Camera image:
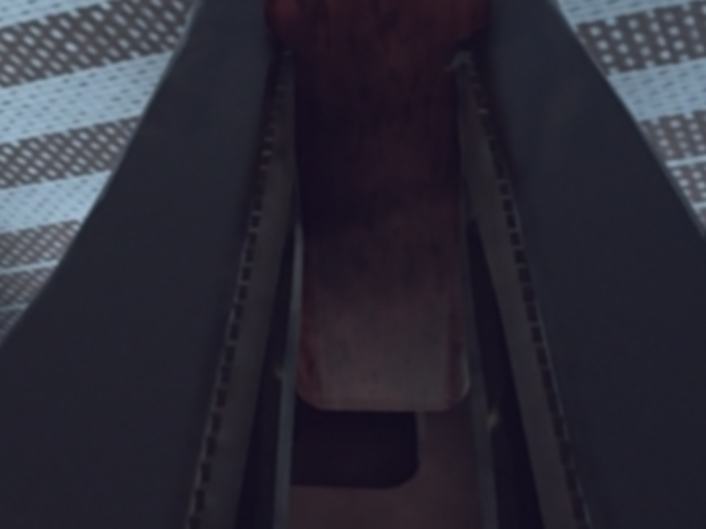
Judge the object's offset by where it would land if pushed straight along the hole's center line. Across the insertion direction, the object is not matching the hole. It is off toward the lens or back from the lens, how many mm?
Toward the lens, 0.9 mm.

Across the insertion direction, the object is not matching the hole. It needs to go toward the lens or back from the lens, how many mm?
Back from the lens, 0.9 mm.

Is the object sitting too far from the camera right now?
No

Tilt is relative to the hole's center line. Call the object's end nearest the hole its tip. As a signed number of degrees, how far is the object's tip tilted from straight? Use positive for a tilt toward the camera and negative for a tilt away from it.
+8°

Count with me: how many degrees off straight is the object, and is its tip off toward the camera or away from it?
8 degrees, toward the camera.

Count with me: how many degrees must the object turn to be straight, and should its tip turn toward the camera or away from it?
8 degrees, away from the camera.

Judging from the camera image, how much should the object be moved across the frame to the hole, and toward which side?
6.1 mm toward the left

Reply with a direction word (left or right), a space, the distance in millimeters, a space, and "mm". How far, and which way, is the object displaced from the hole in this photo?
right 6.1 mm
